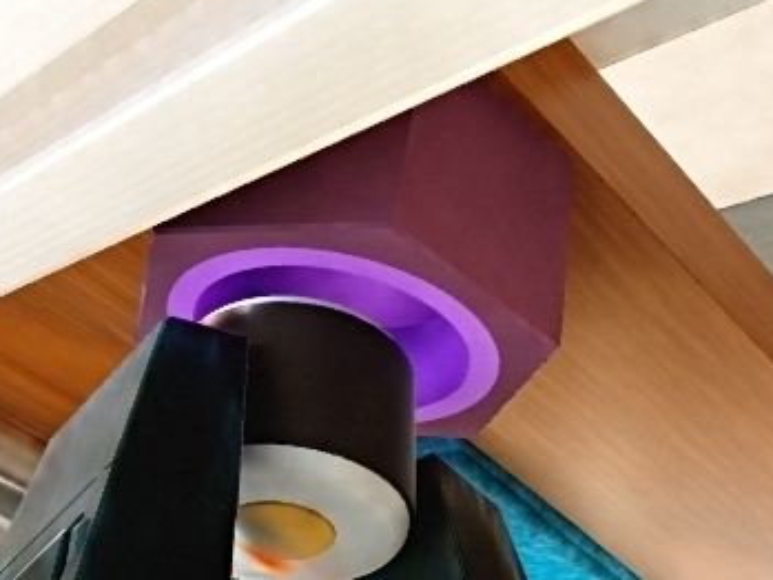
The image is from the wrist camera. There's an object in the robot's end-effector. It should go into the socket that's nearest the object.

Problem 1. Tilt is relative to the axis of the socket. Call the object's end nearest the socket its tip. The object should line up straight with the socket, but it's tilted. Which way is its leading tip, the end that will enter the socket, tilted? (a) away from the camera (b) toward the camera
a
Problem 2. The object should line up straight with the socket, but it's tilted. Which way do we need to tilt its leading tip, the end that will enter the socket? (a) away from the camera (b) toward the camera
b
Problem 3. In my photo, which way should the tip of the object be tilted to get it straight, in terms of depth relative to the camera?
Toward the camera
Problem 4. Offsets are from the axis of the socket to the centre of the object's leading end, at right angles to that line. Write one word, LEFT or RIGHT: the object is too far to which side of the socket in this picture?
LEFT
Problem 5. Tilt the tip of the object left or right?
Right
